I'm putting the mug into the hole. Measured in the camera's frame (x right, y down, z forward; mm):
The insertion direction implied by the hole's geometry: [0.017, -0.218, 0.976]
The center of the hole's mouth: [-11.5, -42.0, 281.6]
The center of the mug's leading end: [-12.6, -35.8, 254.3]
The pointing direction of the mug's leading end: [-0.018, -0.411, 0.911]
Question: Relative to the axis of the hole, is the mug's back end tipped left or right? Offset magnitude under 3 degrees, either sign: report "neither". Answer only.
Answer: neither

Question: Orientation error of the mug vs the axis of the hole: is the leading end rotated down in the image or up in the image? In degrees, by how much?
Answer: up, 12 degrees

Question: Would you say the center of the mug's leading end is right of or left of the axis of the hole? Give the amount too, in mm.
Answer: left, 0.7 mm
